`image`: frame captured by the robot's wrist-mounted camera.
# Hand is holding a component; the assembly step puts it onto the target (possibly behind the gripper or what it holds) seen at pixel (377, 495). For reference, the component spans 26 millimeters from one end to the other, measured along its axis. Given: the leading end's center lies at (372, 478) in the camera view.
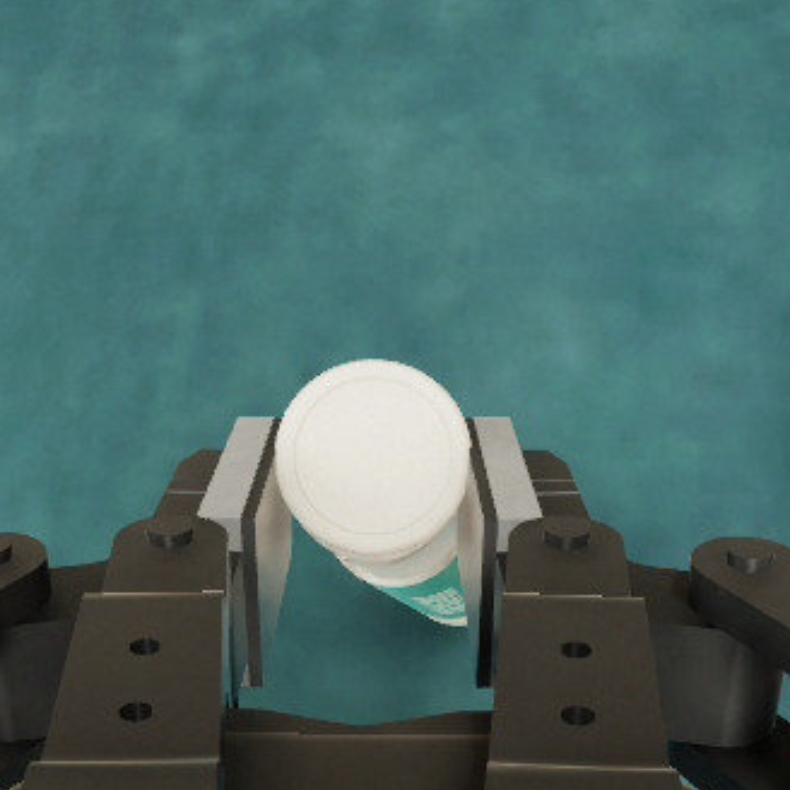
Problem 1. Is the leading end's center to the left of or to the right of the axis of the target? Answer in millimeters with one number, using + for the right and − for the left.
0.2
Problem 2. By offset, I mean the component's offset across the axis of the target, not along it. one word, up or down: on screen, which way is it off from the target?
up
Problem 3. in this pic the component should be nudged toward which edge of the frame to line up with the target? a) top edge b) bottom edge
b
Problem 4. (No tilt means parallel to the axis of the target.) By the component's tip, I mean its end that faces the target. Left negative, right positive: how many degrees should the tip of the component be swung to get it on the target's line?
13.3°
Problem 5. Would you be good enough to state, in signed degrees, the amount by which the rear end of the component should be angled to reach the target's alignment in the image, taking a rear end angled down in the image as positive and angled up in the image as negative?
-7.1°
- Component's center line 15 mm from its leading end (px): (373, 465)
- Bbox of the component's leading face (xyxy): [288, 395, 457, 562]
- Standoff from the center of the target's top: 3.8 mm
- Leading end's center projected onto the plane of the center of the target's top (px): (378, 483)
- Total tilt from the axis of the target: 15.2°
